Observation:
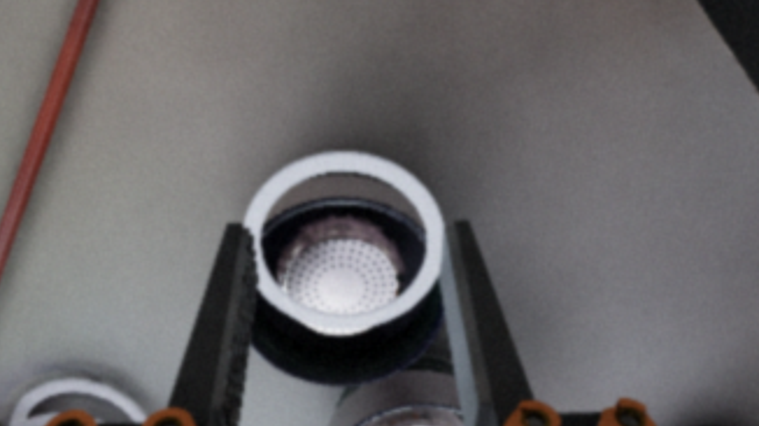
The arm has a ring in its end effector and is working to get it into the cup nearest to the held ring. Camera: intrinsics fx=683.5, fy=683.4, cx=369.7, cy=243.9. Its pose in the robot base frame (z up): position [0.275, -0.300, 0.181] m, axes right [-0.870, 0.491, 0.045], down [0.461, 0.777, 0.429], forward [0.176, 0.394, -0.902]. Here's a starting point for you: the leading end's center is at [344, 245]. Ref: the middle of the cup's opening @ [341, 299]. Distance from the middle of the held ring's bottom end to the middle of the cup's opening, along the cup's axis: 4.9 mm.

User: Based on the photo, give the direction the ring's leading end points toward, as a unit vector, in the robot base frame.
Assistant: [-0.06, -0.06, -1.00]
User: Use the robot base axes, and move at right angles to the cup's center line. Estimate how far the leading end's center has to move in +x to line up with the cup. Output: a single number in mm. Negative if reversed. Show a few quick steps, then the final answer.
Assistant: Move right ≈ -1.1 mm, along [-0.87, 0.49, 0.00]
Move away from the camera ≈ 20.9 mm, along [0.49, 0.87, 0.00]
x: -1.1 × -0.87 + 20.9 × 0.49 = 11.2 mm
Final answer: 11.2
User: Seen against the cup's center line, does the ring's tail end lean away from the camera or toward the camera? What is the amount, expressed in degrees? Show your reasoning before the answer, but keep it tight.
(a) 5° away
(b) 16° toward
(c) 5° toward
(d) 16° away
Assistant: If it were straight, the ring would be seen about 25° from end-on
It's seen about 30° from end-on
Its tail end leans 30 - 25 = 5° away from the camera, so its leading end points toward the camera
Final answer: a
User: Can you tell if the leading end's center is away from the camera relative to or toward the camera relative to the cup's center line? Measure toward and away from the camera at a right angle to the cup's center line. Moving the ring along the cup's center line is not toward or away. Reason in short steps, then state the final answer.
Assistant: Leading end at [344, 245], cup at [341, 299]
Gap along the axis ≈ 4.9 mm
Pushed straight in, it lands at [344, 238]
Its miss has a component of 60.9 px toward the camera
Scale that way ≈ 2.92 px/mm
Offset = 60.9 / 2.92 = 20.9 mm
Final answer: Toward
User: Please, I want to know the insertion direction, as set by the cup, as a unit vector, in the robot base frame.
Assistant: [0.00, 0.00, -1.00]
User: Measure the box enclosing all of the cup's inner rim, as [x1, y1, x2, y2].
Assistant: [236, 202, 444, 383]
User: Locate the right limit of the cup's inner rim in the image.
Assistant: [445, 296]
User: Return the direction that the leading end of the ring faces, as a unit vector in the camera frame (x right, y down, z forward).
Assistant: [-0.02, -0.50, 0.87]
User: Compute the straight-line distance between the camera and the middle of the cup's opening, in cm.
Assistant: 21.3 cm
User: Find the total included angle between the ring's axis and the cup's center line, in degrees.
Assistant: 5°
